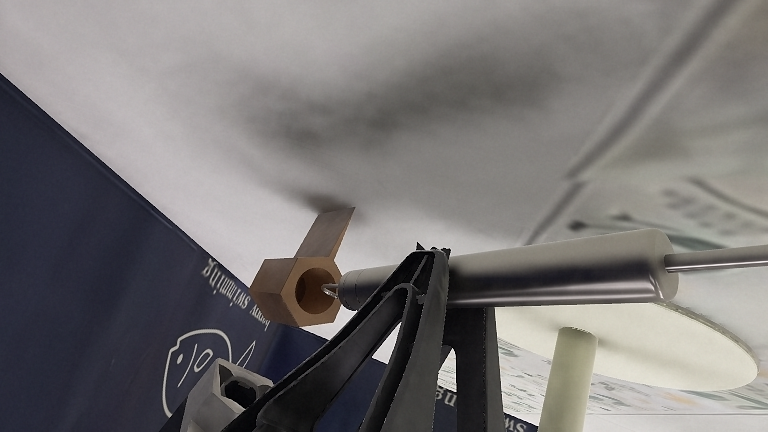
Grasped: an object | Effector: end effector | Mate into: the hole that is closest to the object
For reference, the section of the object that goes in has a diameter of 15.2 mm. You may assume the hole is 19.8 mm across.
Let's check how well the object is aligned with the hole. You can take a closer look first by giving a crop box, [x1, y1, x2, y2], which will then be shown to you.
[250, 220, 400, 370]
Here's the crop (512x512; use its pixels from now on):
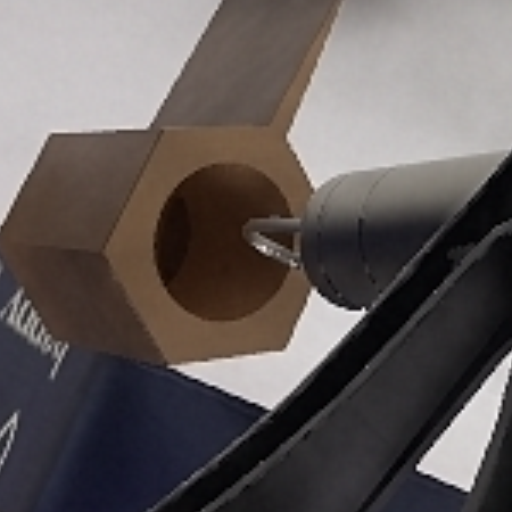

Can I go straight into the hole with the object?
Not yet. Tilt the object's tail end 5.5° toward the bottom of the picture and 4.0° to the near side, pivoting on its leading end. Then push it straight in.

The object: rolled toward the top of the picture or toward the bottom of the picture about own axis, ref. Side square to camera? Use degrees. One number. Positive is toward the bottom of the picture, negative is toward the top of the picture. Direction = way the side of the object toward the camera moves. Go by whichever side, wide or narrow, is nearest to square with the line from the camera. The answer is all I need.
-28.9
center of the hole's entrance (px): (226,241)
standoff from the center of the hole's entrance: 10.1 mm
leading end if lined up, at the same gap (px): (266,244)
